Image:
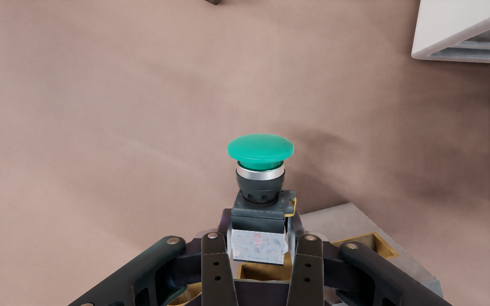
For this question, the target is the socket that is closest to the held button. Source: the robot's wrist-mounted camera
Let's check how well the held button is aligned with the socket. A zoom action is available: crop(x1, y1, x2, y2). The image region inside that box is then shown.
crop(130, 86, 350, 306)
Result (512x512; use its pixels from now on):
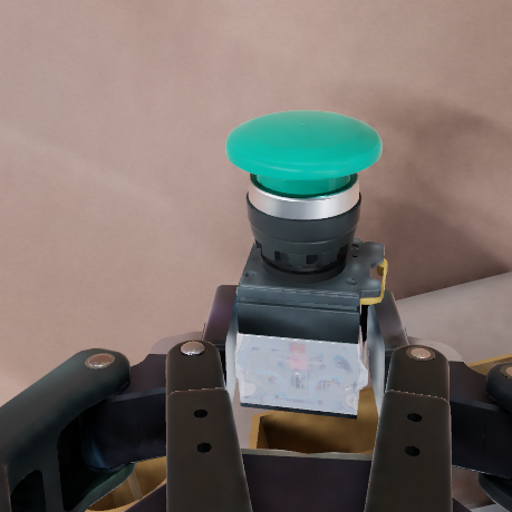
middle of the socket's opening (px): (319, 429)
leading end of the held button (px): (303, 379)
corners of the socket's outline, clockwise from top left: (260, 416), (376, 388), (390, 445), (252, 477)
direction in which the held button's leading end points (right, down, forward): [0.02, 0.93, 0.38]
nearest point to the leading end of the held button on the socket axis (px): (305, 383)
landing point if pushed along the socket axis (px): (316, 424)
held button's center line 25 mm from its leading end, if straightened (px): (280, 300)
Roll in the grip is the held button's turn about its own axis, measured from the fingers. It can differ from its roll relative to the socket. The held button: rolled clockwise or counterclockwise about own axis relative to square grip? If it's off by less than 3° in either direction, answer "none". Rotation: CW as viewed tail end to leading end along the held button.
clockwise
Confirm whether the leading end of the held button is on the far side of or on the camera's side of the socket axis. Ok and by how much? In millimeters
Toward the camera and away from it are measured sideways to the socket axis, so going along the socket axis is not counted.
2.9 mm to the far side
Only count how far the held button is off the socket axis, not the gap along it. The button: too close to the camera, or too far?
Too far
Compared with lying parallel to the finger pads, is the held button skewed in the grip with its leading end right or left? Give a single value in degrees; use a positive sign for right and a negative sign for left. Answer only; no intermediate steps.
1
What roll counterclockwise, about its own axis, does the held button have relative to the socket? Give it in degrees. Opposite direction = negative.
-9
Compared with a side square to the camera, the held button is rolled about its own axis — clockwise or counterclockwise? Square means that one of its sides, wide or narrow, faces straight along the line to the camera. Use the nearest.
clockwise
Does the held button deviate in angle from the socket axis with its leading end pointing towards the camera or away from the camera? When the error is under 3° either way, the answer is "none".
away
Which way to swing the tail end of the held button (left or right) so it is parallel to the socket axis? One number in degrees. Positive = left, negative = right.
13
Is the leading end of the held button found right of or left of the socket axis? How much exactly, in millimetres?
0.2 mm left
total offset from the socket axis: 2.9 mm
